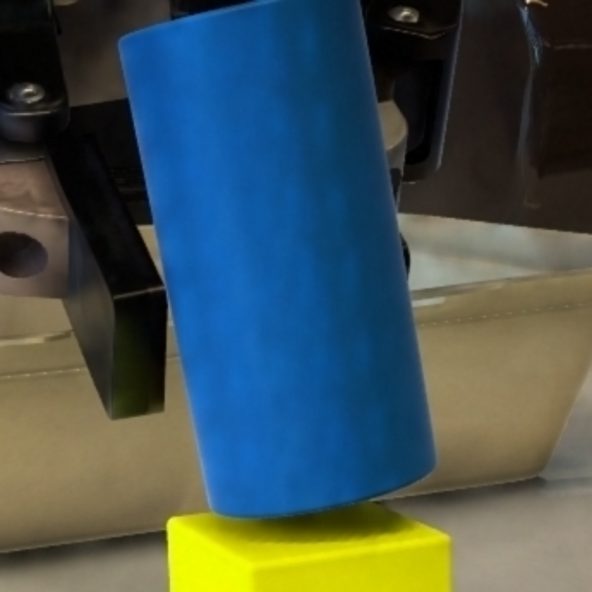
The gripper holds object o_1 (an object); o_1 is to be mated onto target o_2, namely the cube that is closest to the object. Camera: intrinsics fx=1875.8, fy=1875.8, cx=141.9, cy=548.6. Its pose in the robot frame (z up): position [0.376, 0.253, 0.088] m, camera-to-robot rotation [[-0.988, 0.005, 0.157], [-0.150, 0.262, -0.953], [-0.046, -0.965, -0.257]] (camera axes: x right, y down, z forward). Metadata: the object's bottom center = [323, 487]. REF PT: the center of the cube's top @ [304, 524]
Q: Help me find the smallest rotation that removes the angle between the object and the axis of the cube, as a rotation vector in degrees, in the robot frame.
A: [-2, -10, 0]
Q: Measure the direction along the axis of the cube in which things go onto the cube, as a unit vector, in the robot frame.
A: [0.00, 0.00, -1.00]
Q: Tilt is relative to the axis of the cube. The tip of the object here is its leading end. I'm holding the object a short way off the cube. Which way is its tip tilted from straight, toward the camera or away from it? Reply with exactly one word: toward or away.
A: toward
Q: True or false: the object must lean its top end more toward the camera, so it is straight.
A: True
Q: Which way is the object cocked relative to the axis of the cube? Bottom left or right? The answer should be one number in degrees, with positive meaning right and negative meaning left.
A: 9.7
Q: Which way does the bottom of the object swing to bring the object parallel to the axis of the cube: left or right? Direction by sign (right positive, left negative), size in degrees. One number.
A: -9.7
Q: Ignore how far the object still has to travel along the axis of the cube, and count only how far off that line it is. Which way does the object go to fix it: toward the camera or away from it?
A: Toward the camera, 3 mm.
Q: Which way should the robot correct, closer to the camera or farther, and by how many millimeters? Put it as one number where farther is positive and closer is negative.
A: -3 mm
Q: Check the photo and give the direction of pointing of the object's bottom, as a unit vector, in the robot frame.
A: [-0.17, 0.03, -0.99]
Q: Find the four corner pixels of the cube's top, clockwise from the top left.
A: [163, 515], [355, 489], [456, 534], [246, 565]
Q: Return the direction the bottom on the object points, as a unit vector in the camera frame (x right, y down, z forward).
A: [0.21, 0.96, 0.20]
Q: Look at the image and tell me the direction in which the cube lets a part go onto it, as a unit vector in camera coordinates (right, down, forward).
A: [0.05, 0.97, 0.26]
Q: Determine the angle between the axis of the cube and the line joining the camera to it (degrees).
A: 75.6
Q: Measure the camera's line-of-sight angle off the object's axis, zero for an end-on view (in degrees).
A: 79.1
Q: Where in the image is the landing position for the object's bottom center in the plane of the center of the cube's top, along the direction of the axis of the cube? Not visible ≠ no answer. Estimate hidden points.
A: [324, 518]
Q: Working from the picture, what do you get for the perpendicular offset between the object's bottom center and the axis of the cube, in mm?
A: 4
